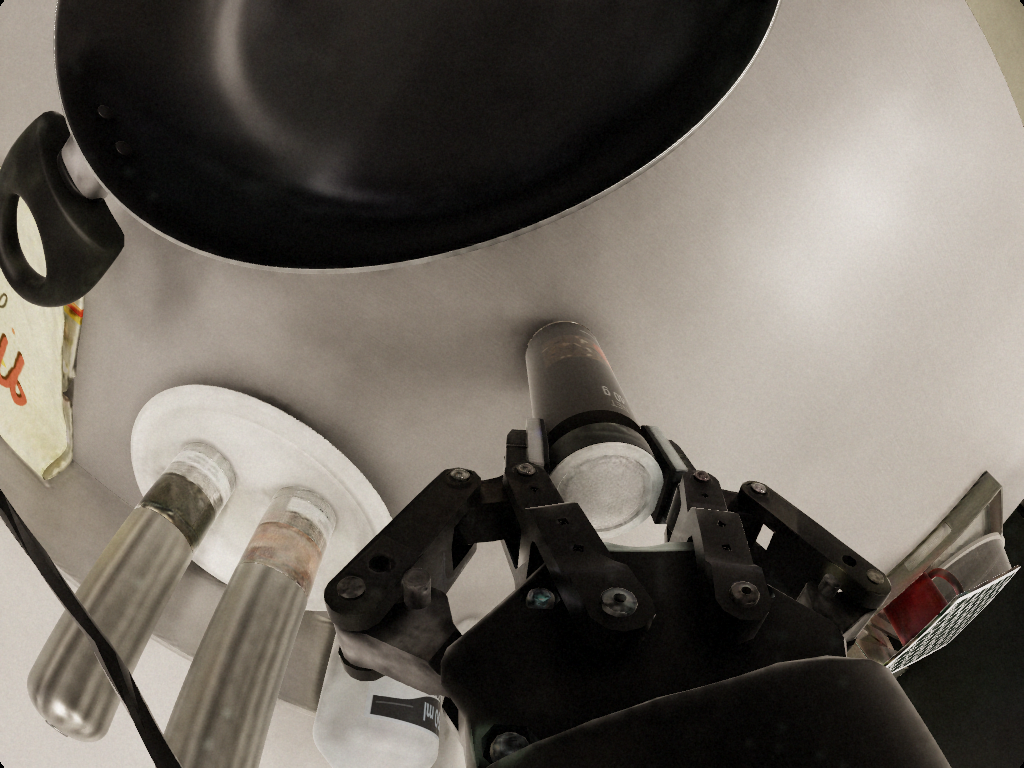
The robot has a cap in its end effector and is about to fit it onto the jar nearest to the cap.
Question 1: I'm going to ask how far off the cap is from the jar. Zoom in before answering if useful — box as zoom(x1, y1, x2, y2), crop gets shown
zoom(460, 330, 690, 560)
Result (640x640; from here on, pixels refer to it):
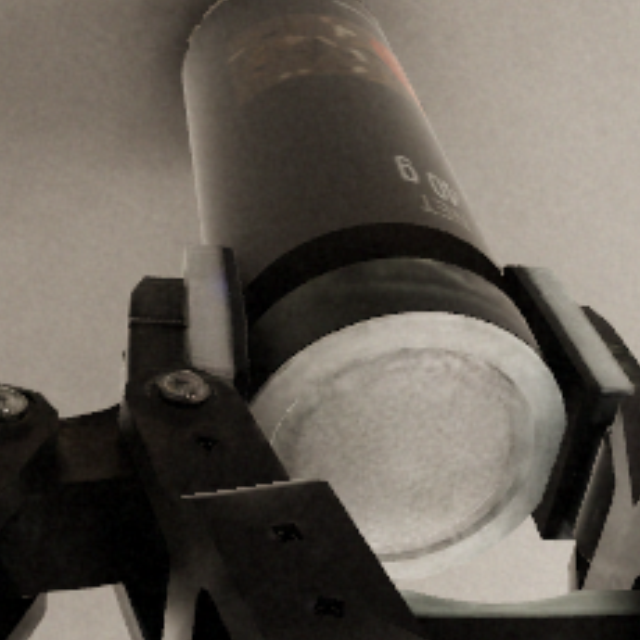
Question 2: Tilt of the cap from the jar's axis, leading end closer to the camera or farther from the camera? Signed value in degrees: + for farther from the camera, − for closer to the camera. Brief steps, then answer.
If it were straight, the cap would be seen about 42° from end-on
It's seen about 38° from end-on
Its back end leans 42 - 38 = 4° closer to the camera, so its leading end points farther from the camera
Answer: 4
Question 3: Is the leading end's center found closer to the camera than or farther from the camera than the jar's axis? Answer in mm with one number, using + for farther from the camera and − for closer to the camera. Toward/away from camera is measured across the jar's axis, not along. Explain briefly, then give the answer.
Leading end at (382, 398), jar at (370, 353)
Gap along the axis ≈ 9.4 mm
Pushed straight on, it lands at (369, 352)
Its miss has a component of 0.6 px closer to the camera
Scale that way ≈ 5.87 px/mm
Offset = 0.6 / 5.87 = 0.1 mm
Answer: -0.1
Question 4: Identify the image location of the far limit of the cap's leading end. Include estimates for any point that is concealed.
(414, 511)
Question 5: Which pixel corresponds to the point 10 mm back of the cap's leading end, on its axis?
(397, 447)
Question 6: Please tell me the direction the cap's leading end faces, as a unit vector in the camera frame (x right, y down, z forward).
[-0.01, -0.41, 0.91]
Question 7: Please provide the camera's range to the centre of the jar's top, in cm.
16.1 cm
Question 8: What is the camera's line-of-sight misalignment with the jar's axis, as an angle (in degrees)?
39
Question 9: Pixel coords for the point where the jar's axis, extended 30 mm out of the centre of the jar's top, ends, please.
(415, 514)
